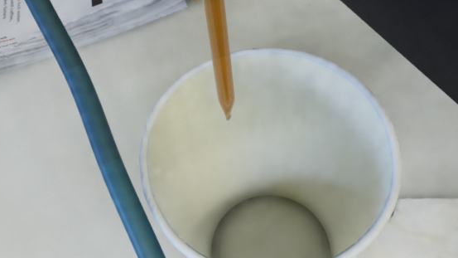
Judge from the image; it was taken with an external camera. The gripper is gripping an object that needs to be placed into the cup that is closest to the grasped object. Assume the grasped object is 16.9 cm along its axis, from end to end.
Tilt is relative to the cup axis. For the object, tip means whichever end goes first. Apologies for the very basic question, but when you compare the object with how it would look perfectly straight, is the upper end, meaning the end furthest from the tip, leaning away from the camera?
Yes

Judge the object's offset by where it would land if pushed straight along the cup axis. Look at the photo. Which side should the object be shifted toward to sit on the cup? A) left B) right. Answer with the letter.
B

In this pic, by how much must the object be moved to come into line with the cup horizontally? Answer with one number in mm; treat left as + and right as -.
-11.0 mm

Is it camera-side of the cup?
No.
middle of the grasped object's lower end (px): (228,115)
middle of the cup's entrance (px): (264,147)
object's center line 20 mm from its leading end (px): (223,78)
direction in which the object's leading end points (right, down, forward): [0.12, 0.58, 0.81]
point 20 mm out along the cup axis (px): (263,116)

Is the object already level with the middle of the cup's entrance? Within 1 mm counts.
no
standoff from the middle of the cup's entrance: 9.3 mm
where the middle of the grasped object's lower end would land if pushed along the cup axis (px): (230,130)
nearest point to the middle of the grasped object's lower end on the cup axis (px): (264,134)
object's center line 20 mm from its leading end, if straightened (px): (223,80)
